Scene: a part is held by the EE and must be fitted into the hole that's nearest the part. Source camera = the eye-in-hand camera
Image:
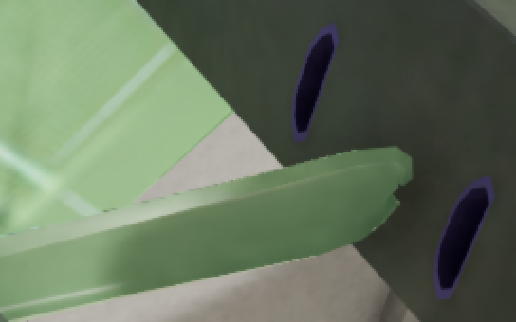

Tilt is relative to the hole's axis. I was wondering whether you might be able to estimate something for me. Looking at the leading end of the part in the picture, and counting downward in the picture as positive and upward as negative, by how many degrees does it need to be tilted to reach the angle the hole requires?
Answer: +4°
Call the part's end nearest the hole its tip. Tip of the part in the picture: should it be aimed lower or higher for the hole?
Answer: lower
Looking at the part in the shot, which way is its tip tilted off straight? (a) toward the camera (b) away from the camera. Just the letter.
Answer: b
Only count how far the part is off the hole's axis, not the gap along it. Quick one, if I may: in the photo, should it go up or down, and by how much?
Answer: Down, 7.2 mm
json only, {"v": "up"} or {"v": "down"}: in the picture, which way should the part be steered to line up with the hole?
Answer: {"v": "down"}
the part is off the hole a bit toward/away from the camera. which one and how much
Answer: toward, 0.9 mm
